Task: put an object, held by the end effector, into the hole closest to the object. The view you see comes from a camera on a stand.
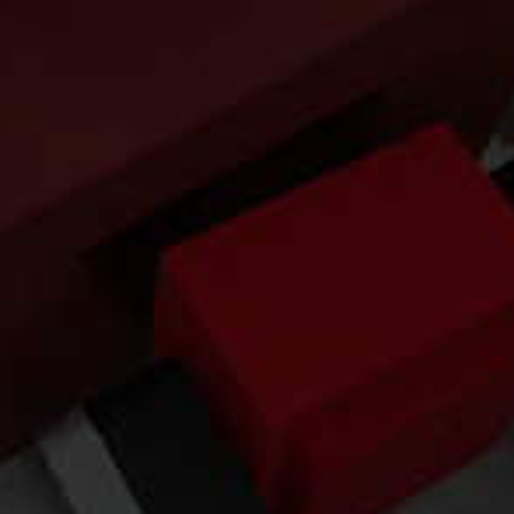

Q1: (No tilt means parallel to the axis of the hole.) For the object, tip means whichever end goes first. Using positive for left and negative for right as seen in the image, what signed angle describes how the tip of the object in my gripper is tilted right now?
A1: 3°
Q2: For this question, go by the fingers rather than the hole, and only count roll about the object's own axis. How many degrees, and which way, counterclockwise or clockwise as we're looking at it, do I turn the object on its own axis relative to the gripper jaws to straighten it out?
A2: 10 degrees counterclockwise
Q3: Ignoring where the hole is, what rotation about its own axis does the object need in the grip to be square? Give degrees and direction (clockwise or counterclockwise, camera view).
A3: 10° counterclockwise
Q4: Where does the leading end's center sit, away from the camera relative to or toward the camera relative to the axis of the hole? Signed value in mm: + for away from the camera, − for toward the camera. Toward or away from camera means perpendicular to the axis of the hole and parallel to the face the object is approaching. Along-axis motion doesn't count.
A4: +1.3
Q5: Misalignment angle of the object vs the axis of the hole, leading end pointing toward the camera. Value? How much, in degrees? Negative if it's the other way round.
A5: -11
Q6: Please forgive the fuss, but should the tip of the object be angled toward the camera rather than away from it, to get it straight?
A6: Yes
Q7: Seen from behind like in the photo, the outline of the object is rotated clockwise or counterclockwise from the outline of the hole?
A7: clockwise
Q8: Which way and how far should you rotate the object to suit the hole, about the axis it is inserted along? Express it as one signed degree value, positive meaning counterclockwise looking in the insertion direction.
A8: +13°
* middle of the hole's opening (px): [238, 214]
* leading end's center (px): [287, 266]
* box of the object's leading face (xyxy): [145, 117, 444, 402]
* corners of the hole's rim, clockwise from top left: [80, 253], [388, 80], [360, 184], [112, 327]
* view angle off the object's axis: 68°
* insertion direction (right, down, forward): [-0.52, -0.82, 0.23]
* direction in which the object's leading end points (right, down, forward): [-0.54, -0.74, 0.40]
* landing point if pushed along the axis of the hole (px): [252, 209]
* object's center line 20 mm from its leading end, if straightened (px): [392, 435]
